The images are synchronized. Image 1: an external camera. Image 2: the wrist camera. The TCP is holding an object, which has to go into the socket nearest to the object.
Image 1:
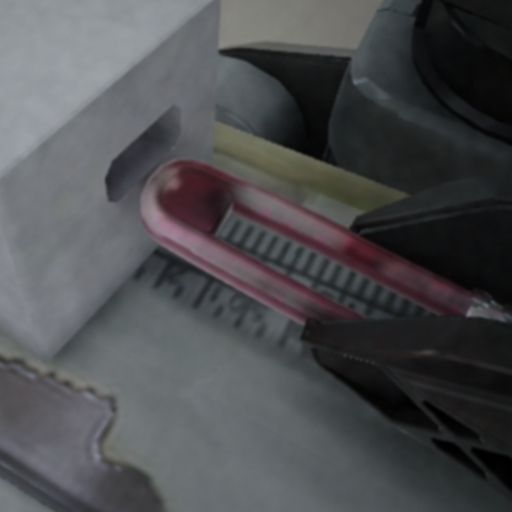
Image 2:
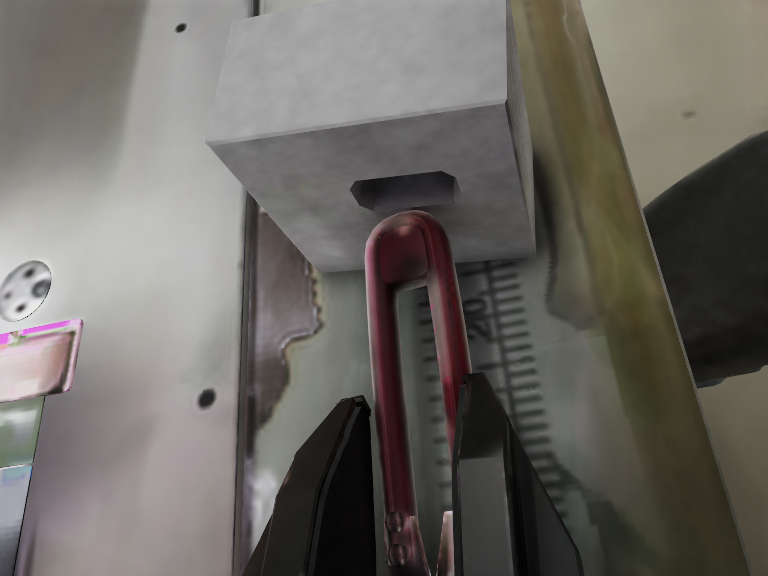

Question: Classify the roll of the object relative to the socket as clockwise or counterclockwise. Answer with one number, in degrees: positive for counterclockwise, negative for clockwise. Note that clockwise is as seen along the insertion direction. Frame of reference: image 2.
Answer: 6.6
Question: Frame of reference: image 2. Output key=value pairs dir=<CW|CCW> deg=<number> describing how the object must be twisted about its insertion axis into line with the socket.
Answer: dir=CW deg=6.6
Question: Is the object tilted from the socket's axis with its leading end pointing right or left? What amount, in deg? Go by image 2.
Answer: Left, 8.5°
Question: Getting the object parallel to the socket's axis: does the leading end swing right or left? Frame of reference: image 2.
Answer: Right
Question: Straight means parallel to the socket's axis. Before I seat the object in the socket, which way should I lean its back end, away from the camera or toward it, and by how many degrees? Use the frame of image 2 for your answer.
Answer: Toward the camera, by 3.3 degrees.
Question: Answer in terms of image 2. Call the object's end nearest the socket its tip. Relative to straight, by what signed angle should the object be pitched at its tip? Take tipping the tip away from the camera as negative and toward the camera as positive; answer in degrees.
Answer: -3.3°
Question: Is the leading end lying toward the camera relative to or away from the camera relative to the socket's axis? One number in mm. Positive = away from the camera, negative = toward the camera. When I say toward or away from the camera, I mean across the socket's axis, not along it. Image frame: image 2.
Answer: 6.3
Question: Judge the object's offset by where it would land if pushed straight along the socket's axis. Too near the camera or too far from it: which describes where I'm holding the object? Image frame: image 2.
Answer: Too far from it.
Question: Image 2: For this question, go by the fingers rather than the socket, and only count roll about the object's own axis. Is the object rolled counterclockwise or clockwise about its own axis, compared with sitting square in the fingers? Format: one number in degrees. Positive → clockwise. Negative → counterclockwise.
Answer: -5.7
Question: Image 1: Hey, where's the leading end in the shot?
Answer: (149, 184)
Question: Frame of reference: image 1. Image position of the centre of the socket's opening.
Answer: (145, 153)
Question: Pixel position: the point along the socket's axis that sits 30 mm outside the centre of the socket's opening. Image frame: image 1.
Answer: (275, 228)
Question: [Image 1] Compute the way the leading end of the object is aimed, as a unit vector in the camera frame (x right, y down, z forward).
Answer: [-0.85, -0.44, 0.28]
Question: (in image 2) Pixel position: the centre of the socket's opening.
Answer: (405, 192)
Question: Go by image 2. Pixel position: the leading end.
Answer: (404, 216)
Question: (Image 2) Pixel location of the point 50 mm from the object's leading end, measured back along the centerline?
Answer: (427, 444)
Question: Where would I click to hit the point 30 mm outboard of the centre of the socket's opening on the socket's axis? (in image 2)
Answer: (397, 321)
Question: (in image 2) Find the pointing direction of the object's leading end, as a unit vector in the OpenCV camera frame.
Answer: [-0.08, -0.93, 0.36]
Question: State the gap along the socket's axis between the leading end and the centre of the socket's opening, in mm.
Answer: 2.3 mm
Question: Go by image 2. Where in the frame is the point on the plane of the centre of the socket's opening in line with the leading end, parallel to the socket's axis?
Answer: (404, 207)
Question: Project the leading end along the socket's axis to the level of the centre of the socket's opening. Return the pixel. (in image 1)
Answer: (140, 179)
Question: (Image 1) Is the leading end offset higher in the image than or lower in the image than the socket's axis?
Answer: Lower
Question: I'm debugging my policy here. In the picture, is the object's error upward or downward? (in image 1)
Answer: Downward
